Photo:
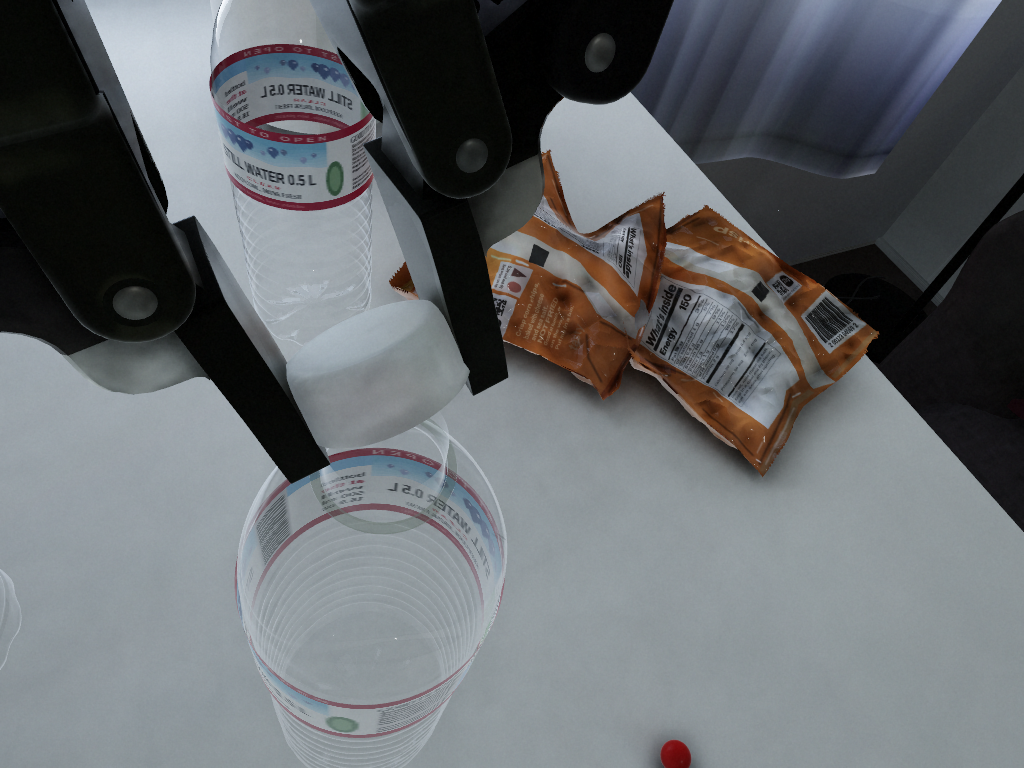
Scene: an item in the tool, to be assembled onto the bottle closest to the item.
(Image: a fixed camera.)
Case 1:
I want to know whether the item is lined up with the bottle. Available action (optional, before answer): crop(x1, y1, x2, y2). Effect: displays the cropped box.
crop(190, 230, 530, 570)
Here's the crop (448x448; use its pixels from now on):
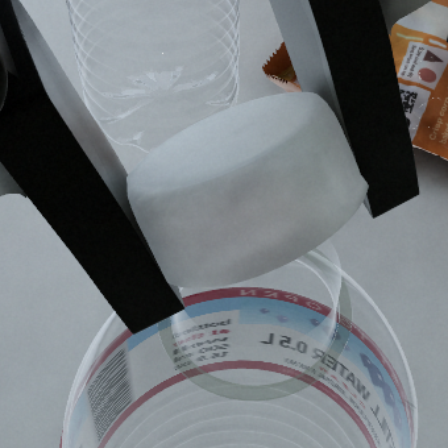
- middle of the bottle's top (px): [259, 272]
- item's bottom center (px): [264, 221]
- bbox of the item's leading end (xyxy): [157, 162, 370, 291]
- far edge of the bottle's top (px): [264, 204]
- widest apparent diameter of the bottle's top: 169 px
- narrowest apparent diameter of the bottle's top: 141 px
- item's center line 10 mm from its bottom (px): [230, 152]
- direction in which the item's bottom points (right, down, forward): [0.33, 0.84, 0.44]
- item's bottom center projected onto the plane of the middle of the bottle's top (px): [260, 271]
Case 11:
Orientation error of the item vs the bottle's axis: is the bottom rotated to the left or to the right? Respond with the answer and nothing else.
right
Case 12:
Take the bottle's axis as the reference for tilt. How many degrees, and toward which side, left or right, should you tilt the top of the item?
27 degrees, right
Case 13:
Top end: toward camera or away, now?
away
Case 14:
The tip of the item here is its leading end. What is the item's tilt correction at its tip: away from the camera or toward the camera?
The tip needs 29° away from the camera.
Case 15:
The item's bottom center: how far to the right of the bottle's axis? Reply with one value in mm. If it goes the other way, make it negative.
0.2
